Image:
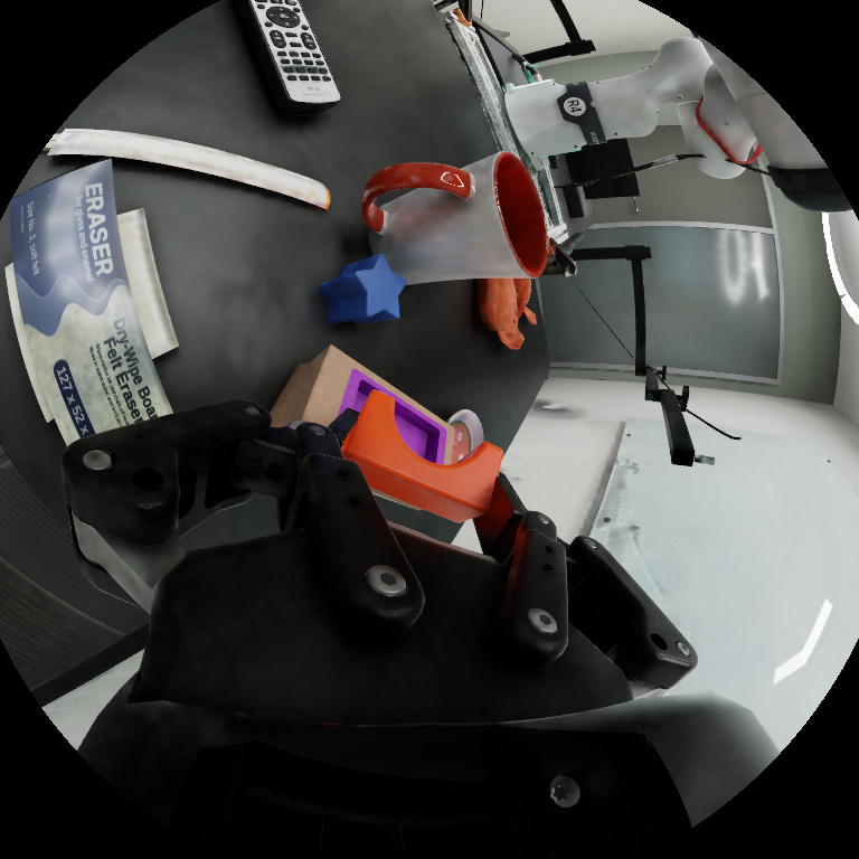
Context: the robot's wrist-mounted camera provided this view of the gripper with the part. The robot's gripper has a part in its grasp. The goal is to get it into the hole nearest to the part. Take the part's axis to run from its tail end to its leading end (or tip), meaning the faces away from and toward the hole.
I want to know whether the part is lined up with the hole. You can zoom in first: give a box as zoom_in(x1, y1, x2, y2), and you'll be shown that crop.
zoom_in(260, 310, 560, 610)
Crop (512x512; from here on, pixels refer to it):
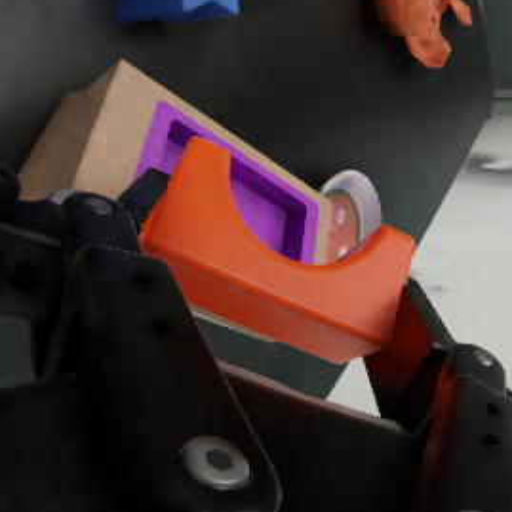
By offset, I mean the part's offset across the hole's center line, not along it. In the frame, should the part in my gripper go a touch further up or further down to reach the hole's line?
up
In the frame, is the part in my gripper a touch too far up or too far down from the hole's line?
down
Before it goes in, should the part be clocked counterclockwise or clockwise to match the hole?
counterclockwise
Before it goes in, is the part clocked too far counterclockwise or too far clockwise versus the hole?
clockwise
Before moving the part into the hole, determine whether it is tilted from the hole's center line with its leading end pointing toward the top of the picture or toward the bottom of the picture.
down
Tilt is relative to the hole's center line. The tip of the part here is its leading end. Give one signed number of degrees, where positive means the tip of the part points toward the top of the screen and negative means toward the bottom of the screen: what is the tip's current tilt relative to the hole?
-14
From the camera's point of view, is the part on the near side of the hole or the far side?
The near side.
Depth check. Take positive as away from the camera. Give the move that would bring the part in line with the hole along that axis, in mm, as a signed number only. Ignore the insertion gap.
+27.8
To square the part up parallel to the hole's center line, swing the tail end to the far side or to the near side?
far side
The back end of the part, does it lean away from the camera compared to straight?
No
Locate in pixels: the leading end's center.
(256, 276)
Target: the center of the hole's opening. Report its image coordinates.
(237, 207)
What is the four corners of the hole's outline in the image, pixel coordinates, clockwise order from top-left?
(172, 116), (307, 205), (297, 288), (145, 210)
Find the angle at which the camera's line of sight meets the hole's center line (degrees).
45°
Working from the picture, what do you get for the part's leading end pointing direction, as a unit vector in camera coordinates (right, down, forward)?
[-0.32, 0.39, 0.86]
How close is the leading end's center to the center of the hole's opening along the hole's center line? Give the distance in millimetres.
26.1 mm
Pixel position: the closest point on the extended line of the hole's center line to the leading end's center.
(293, 185)
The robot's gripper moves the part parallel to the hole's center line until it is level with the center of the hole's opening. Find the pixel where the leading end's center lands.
(197, 291)
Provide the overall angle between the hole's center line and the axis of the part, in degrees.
28°
